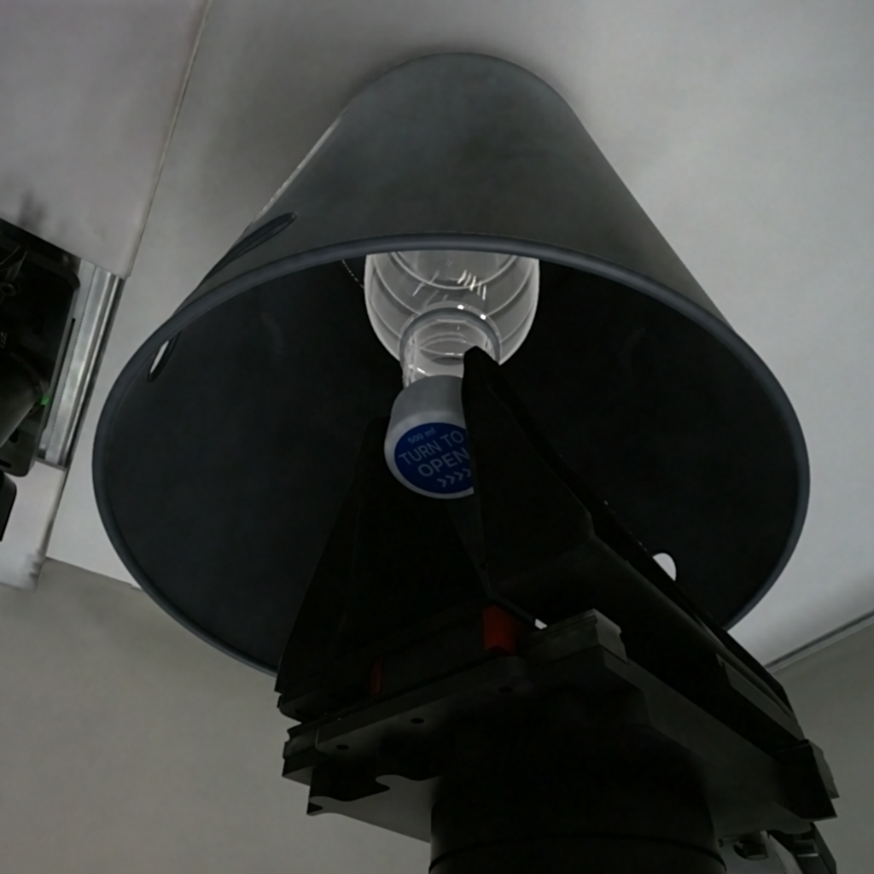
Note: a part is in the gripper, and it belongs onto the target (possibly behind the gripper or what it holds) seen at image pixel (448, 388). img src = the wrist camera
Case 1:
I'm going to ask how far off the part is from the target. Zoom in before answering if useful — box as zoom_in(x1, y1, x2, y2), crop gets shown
zoom_in(340, 290, 540, 490)
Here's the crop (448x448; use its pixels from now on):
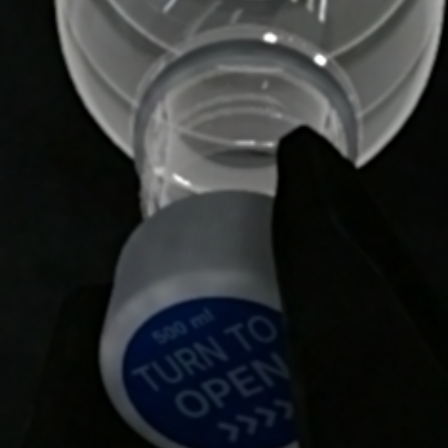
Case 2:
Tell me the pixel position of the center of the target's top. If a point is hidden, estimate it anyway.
[242, 220]
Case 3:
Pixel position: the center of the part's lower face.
[239, 293]
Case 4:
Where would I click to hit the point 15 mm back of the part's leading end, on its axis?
[227, 371]
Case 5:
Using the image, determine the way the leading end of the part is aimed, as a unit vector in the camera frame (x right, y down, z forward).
[0.11, -0.62, 0.77]
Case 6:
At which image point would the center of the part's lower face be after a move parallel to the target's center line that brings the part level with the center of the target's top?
[241, 232]
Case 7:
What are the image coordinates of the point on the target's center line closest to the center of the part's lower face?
[240, 281]
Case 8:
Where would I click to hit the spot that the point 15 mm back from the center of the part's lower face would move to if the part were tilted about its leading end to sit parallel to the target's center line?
[236, 377]
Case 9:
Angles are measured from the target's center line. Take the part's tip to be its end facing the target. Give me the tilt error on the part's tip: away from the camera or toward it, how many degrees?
Away from the camera, 3°
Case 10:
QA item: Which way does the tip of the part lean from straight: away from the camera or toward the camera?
The tip leans 3° away from the camera.
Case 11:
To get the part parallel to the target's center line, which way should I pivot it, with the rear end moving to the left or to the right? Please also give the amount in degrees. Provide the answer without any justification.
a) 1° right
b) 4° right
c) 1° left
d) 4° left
b
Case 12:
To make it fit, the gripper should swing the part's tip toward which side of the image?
Left
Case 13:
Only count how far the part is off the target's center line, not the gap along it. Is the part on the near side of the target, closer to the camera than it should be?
No
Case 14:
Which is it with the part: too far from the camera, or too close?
Too far from the camera, 2.0 mm.
